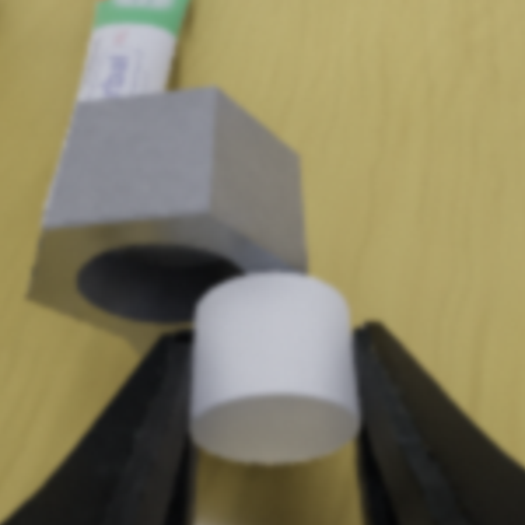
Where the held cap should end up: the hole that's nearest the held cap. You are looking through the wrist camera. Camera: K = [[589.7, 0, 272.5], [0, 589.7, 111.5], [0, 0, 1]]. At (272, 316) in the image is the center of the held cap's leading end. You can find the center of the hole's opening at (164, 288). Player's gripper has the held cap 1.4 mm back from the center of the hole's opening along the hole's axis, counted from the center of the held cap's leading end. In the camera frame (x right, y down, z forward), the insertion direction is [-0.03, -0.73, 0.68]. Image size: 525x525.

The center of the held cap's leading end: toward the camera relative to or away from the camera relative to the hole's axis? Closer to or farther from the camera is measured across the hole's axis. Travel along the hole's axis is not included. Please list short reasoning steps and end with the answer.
Leading end at (272, 316), hole at (164, 288)
Gap along the axis ≈ 1.4 mm
Pushed straight in, it lands at (271, 307)
Its miss has a component of 18.8 px away from the camera
Scale that way ≈ 2.8 px/mm
Offset = 18.8 / 2.8 = 6.7 mm
Answer: Away
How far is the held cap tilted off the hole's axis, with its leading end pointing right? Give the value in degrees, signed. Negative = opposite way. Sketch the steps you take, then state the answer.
Leading end at (272, 316)
10 mm back along its center line: (273, 375)
If it were straight, that would be at (274, 378)
The difference has a component of 1.0 px left
At about 6.51 px/mm, that's 1.0 / 6.51 = 0.2 mm
Its back end leans asin(0.2 / 10) = 1° that way, so its leading end points right
Answer: +1
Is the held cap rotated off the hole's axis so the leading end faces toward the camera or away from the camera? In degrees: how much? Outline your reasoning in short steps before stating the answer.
Leading end at (272, 316)
10 mm back along its center line: (273, 375)
If it were straight, that would be at (274, 378)
The difference has a component of 2.8 px toward the camera
At about 2.38 px/mm, that's 2.8 / 2.38 = 1.2 mm
Its back end leans asin(1.2 / 10) = 7° that way, so its leading end points away from the camera
Answer: Away, 7 degrees
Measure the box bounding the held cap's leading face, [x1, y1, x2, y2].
[194, 270, 348, 354]
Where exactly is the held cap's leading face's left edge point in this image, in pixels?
(194, 314)
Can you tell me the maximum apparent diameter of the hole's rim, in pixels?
174 px
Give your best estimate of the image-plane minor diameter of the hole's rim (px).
80 px
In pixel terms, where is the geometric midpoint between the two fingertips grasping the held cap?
(272, 359)
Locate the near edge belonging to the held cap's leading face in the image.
(278, 270)
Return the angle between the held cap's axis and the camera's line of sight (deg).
59 degrees
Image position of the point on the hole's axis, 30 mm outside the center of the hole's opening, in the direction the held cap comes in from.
(140, 518)
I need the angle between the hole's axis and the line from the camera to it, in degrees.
64 degrees
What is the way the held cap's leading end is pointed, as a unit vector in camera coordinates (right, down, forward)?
[-0.02, -0.65, 0.76]
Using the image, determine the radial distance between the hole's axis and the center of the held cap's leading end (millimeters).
18.7 mm
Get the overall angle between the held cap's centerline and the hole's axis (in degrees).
7 degrees
